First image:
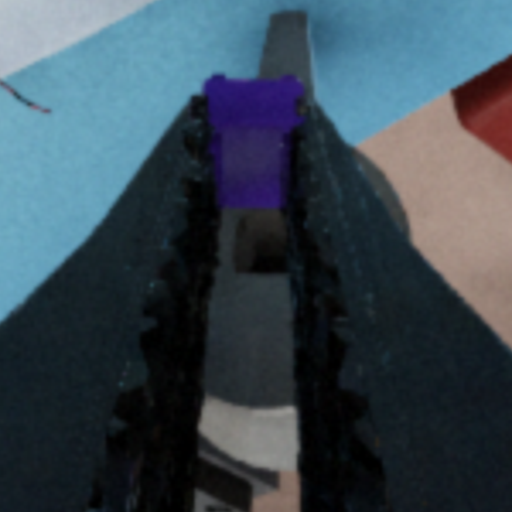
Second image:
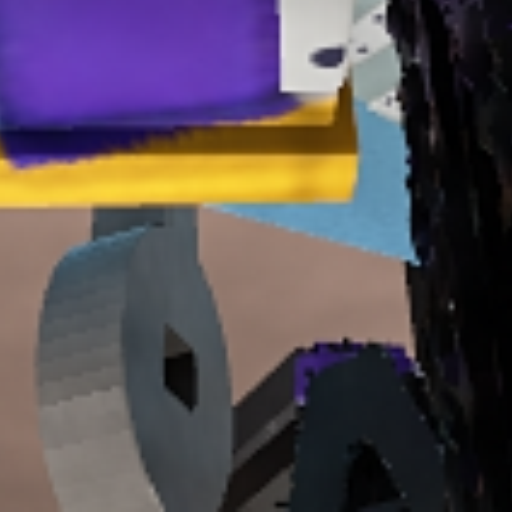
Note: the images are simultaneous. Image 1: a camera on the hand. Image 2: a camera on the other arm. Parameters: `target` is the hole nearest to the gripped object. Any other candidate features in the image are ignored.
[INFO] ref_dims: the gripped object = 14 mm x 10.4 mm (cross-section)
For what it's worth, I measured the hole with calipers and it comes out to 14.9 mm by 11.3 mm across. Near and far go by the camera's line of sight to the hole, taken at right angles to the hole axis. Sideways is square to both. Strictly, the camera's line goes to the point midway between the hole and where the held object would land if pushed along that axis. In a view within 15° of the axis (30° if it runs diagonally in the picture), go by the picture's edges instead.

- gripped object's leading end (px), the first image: (252, 185)
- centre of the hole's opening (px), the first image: (273, 241)
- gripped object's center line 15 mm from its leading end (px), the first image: (252, 135)
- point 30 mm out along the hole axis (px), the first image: (244, 131)
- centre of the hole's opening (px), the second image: (180, 368)
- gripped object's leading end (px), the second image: (300, 383)
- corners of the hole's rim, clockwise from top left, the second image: (164, 320), (196, 352), (196, 417), (162, 385)
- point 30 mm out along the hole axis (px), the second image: (312, 334)
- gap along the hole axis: 26.2 mm
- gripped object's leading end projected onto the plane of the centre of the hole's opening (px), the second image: (182, 413)
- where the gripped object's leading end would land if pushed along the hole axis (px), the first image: (278, 282)
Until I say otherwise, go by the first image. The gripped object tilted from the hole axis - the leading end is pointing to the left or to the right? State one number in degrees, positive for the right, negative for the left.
-7.1
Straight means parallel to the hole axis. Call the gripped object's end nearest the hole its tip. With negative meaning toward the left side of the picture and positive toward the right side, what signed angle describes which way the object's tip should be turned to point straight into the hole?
+7.1°
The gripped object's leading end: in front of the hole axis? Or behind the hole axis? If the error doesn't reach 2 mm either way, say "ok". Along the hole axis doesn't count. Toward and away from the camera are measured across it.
in front
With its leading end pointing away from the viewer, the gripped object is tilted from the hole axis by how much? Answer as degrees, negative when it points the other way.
12.3
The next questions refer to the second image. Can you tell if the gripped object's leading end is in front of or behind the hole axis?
in front
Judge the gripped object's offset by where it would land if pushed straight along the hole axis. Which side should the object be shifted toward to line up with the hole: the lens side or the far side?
the far side
